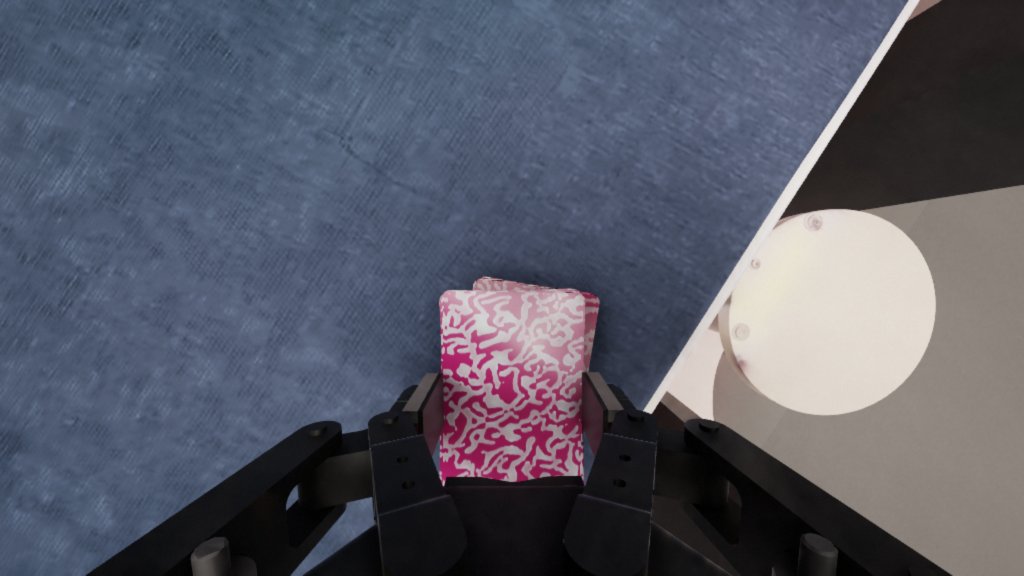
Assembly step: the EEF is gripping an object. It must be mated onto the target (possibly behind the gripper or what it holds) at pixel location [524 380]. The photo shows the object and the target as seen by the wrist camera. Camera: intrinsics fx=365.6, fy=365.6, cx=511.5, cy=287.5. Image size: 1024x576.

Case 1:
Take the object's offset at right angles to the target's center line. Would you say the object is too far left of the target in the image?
Yes
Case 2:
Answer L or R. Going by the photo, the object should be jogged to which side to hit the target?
R
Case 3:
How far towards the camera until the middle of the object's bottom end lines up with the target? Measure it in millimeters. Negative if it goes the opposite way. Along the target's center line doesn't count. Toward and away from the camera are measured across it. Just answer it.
0.4
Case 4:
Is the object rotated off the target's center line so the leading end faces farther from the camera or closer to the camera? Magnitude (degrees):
0°
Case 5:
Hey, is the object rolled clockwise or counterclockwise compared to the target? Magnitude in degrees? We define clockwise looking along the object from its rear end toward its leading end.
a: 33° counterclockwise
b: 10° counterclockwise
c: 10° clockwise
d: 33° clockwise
b
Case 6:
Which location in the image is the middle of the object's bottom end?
x=514, y=392
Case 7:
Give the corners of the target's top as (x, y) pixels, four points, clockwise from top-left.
x=474, y=277, x=601, y=295, x=571, y=480, x=448, y=463
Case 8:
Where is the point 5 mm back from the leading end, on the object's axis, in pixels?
x=514, y=397
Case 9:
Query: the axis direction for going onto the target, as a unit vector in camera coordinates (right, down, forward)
[-0.01, -0.06, 1.00]
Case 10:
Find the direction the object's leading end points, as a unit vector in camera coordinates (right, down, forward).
[-0.01, -0.06, 1.00]
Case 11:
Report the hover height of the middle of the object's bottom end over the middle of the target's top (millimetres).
13.9 mm
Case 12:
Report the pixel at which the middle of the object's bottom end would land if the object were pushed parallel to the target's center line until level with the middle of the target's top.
x=514, y=382
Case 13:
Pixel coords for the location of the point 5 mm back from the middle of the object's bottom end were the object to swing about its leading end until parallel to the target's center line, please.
x=514, y=397
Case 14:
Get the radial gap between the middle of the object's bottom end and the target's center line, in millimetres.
4.7 mm
